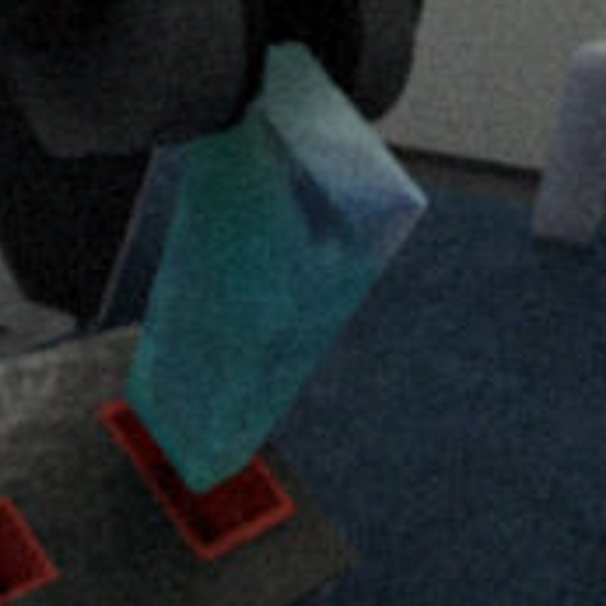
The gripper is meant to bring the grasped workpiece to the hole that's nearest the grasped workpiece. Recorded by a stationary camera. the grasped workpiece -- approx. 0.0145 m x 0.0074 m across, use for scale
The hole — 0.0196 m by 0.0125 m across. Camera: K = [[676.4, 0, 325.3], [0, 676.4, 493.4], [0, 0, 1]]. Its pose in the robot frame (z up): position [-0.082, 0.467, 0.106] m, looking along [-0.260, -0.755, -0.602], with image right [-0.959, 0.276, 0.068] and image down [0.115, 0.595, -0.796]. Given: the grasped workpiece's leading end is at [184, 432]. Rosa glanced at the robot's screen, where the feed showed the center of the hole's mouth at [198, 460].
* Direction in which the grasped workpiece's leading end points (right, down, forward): [-0.39, 0.38, 0.84]

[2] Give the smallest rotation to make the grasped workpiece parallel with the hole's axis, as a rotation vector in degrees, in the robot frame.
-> [6, 0, 2]

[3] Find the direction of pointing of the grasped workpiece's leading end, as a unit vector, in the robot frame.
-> [0.20, -0.51, -0.83]

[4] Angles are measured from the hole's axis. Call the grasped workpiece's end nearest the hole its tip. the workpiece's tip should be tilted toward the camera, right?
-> yes

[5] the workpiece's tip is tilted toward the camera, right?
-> no

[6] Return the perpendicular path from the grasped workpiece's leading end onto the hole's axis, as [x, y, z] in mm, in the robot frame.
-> [-2.4, 1.0, -1.0]
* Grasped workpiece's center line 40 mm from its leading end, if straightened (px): [311, 107]
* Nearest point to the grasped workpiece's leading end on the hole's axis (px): [206, 443]

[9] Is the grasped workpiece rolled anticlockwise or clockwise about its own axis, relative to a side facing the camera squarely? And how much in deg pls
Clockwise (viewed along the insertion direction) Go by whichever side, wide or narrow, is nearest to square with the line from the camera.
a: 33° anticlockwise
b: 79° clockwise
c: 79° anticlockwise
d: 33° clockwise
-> d

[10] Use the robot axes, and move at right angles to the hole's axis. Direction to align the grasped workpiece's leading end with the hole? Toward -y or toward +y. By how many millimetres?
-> +y, 1 mm
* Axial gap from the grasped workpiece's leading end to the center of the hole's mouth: 4 mm
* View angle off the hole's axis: 35°
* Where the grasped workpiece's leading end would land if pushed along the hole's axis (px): [177, 450]
